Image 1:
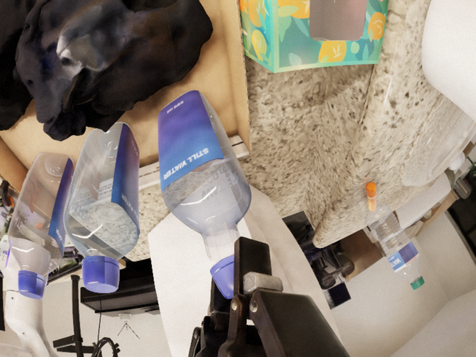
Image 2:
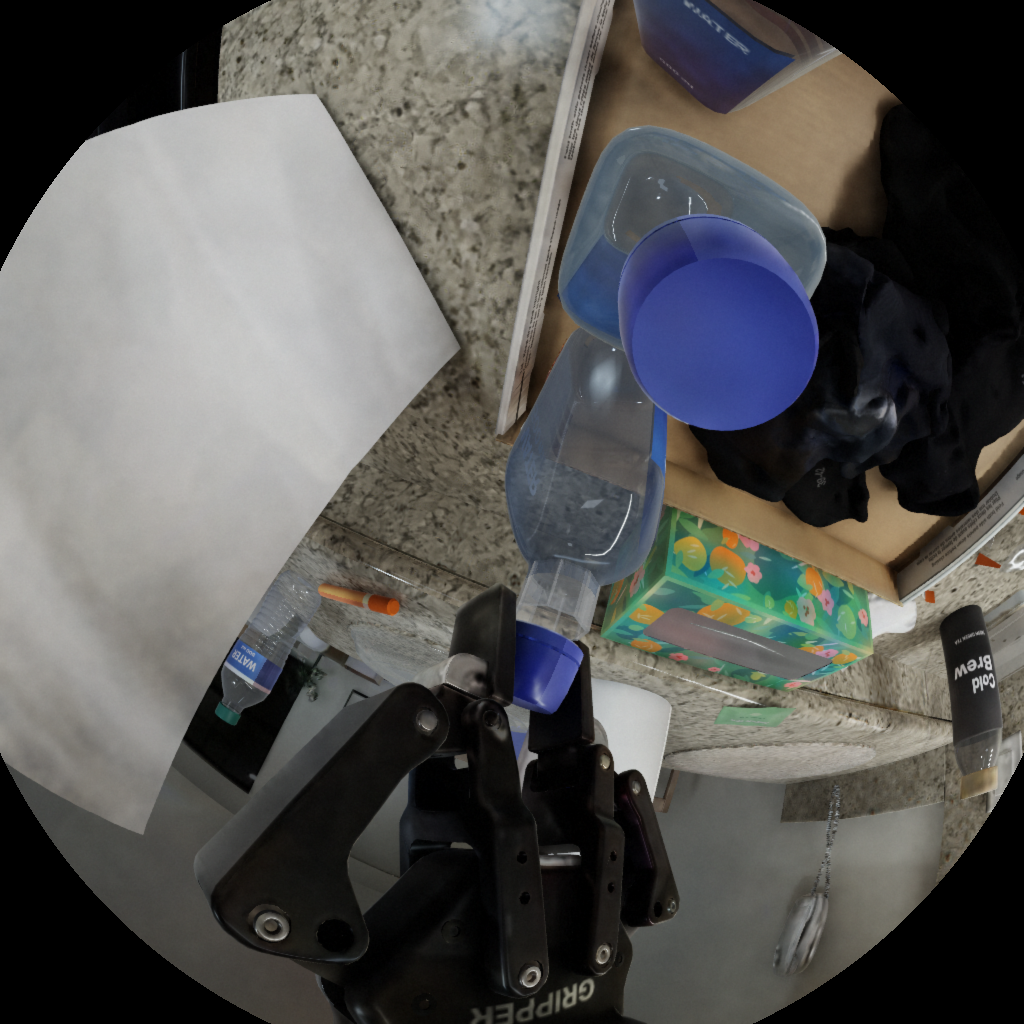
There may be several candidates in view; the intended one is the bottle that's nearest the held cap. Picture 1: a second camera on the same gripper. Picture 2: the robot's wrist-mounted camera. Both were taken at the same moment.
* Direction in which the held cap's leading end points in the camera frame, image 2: [0.37, -0.78, 0.52]
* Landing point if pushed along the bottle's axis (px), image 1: (229, 254)
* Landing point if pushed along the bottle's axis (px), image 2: (542, 623)
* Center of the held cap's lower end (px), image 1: (231, 262)
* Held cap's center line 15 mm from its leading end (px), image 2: (520, 681)
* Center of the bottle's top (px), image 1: (226, 254)
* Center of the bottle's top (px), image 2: (549, 623)
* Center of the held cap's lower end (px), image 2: (537, 638)
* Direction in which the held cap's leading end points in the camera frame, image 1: [-0.40, -0.70, 0.58]
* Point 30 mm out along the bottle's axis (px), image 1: (239, 296)
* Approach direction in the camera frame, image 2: [0.33, -0.72, 0.61]
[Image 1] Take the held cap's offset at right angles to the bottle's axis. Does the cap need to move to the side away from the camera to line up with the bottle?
No
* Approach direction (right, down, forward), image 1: [-0.29, -0.73, 0.62]
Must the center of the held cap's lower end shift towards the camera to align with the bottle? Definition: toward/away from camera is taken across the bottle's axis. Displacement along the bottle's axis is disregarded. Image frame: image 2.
Yes
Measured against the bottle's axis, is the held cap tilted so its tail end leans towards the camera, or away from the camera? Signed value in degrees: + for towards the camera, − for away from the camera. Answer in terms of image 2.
-6
